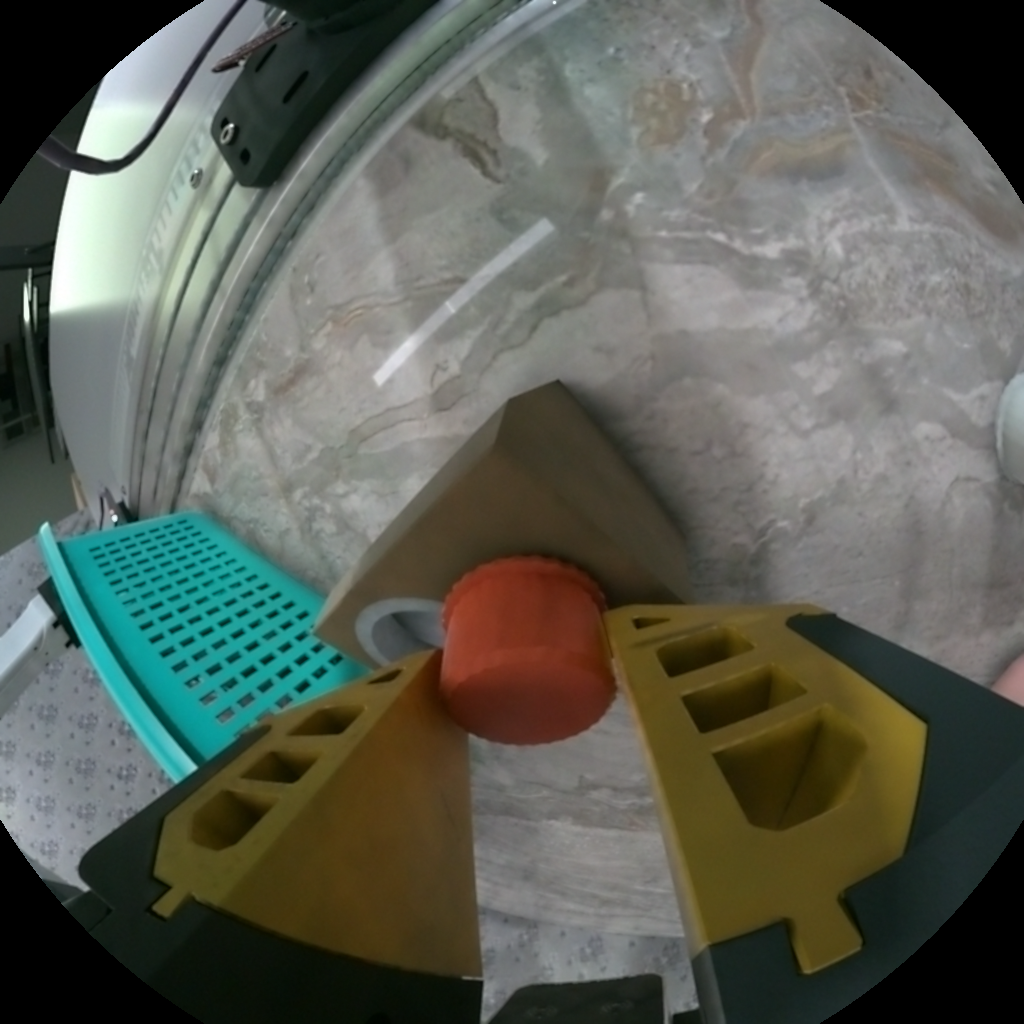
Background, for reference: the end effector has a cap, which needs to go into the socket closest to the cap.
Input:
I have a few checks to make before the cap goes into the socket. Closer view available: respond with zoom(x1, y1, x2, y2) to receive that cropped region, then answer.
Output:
zoom(200, 180, 820, 800)
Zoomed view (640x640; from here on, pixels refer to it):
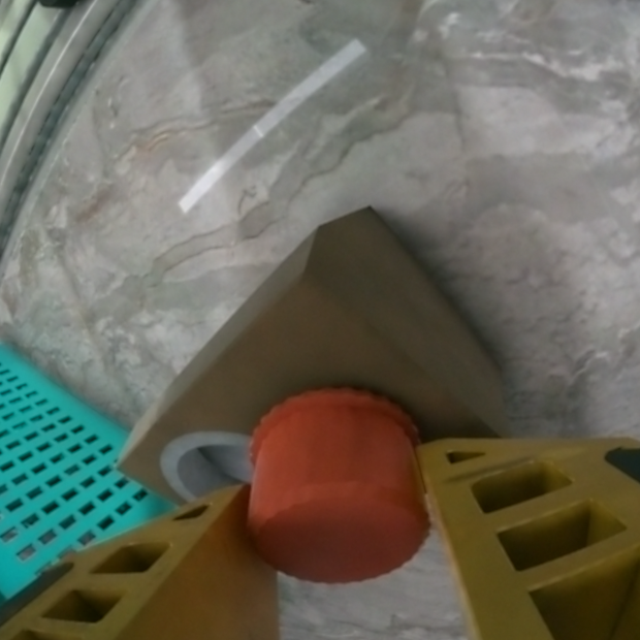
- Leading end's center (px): (335, 455)
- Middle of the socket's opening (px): (244, 488)
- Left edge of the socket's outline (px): (176, 471)
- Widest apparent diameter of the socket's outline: 143 px
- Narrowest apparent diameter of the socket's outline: 70 px
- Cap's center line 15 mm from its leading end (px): (338, 517)
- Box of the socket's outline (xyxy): [176, 444, 314, 522]
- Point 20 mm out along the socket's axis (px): (225, 560)
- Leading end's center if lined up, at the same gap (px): (240, 502)
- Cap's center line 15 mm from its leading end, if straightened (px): (327, 523)
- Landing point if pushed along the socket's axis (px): (337, 438)
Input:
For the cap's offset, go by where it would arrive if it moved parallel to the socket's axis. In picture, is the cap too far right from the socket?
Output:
Yes
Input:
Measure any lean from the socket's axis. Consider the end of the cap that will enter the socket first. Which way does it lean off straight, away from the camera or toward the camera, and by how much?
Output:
Away from the camera, 9°
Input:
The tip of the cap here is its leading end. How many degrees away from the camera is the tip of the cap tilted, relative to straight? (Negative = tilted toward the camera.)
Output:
9°
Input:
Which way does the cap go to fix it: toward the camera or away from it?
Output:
Away from the camera, 27.4 mm.
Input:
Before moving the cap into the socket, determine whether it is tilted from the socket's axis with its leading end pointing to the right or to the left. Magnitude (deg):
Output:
Left, 6°
